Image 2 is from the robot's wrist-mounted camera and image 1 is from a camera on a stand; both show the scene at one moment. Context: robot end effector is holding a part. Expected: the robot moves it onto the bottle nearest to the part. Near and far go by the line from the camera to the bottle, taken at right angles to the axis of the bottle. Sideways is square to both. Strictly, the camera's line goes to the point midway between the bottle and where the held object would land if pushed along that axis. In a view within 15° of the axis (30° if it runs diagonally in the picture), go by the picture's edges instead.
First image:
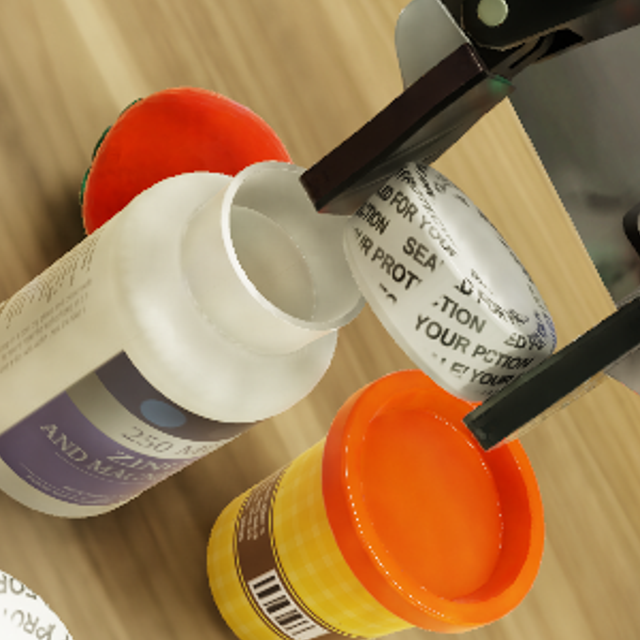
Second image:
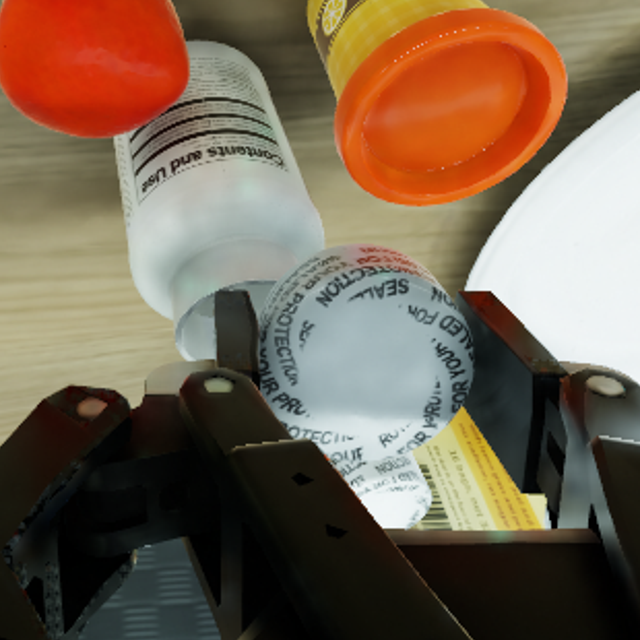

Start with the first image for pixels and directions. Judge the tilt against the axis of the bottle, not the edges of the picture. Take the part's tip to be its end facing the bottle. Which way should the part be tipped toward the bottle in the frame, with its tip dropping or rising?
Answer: rising
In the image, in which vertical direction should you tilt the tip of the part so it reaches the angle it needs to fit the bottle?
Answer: Up
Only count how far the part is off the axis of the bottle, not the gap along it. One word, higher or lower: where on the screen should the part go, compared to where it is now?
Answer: higher
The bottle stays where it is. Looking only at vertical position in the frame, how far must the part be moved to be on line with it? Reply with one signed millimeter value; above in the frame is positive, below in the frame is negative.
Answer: +21 mm
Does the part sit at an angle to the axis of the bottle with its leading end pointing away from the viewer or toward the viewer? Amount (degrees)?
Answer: toward, 27 degrees
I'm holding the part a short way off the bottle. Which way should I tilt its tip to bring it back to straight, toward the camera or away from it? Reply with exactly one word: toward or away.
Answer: away
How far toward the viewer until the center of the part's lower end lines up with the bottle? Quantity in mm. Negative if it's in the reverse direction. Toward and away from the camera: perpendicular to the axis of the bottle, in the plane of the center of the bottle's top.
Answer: 5
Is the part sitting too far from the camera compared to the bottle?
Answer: Yes
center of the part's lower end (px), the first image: (413, 315)
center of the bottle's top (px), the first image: (299, 244)
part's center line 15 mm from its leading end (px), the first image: (480, 262)
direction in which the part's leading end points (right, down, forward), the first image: [-0.77, 0.60, 0.21]
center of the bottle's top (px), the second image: (247, 329)
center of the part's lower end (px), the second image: (353, 329)
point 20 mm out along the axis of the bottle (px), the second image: (268, 410)
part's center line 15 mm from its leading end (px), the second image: (367, 366)
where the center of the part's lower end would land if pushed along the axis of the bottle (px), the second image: (340, 296)
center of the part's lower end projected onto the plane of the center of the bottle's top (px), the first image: (381, 334)
